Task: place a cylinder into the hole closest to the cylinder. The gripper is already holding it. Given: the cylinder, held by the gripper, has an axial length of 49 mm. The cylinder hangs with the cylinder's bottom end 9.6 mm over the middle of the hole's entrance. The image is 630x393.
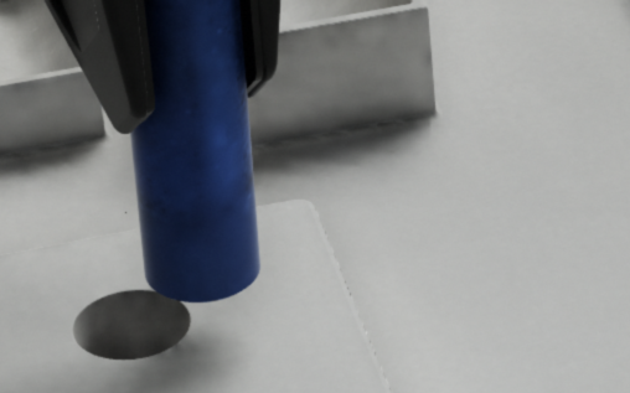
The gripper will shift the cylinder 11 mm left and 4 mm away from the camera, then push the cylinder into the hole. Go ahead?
Yes. It's already straight, so go ahead.
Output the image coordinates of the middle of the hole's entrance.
[131, 323]
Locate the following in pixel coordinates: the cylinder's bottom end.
[202, 272]
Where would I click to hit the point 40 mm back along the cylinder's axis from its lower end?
[179, 19]
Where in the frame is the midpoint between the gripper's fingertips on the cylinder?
[202, 102]
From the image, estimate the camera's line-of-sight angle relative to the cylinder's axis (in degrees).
55.7 deg
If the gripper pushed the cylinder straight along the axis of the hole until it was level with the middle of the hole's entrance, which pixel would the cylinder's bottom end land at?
[209, 329]
